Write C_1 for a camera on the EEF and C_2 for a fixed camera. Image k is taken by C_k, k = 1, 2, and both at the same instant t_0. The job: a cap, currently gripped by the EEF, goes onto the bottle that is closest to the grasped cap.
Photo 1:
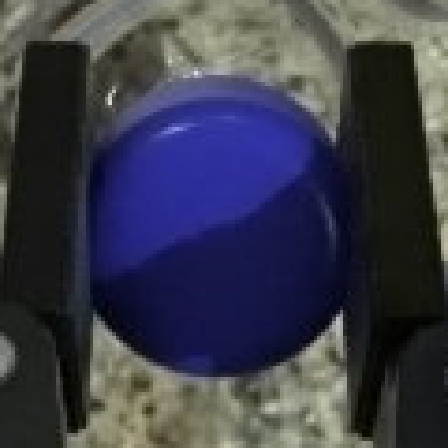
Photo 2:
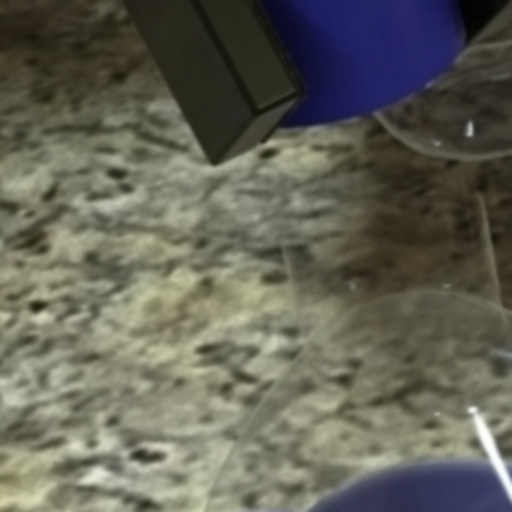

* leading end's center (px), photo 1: (216, 206)
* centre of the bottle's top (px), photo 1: (215, 161)
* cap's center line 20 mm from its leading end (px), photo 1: (217, 249)
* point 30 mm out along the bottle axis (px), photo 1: (220, 176)
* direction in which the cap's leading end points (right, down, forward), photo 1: [0.02, -0.18, 0.98]
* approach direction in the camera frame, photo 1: [0.01, -0.04, 1.00]
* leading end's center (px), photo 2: (338, 65)
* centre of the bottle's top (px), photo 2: (382, 224)
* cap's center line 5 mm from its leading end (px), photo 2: (328, 28)
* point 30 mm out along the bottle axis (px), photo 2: (342, 17)
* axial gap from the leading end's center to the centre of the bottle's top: 21.3 mm
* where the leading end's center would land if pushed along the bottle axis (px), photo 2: (366, 209)
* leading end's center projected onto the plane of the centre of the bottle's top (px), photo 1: (213, 192)
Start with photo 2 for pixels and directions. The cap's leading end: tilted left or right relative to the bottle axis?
right
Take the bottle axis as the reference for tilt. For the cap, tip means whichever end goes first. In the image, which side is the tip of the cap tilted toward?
Right
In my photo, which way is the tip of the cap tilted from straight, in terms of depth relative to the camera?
Toward the camera
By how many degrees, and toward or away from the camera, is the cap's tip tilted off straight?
7 degrees, toward the camera.
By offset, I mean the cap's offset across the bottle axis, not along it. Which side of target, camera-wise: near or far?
Far.
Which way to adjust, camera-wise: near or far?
Near.
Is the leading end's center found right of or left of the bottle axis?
left
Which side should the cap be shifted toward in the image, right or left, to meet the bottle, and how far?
Right, 1.6 mm
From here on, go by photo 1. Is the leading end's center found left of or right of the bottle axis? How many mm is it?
left, 0.3 mm
